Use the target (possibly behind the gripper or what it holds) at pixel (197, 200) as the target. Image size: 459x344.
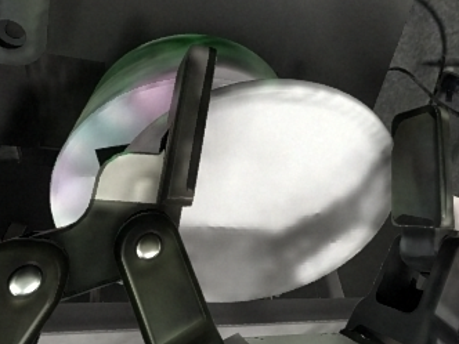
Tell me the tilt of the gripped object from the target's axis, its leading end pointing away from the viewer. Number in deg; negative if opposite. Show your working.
Leading end at (263, 199)
10 mm back along its center line: (267, 221)
If it were straight, that would be at (268, 218)
The difference has a component of 2.9 px away from the viewer
At about 2.23 px/mm, that's 2.9 / 2.23 = 1.3 mm
Its rear end leans asin(1.3 / 10) = 7° that way, so its leading end points toward the viewer
Final answer: -7
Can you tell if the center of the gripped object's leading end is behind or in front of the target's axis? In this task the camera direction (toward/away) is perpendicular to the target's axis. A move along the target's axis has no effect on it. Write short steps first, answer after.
Leading end at (263, 199), target at (197, 200)
Gap along the axis ≈ 10.6 mm
Pushed straight on, it lands at (258, 182)
Its miss has a component of 5.7 px toward the viewer
Scale that way ≈ 2.08 px/mm
Offset = 5.7 / 2.08 = 2.7 mm
Final answer: In front
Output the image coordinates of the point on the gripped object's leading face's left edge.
(110, 228)
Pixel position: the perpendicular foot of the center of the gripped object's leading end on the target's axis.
(198, 219)
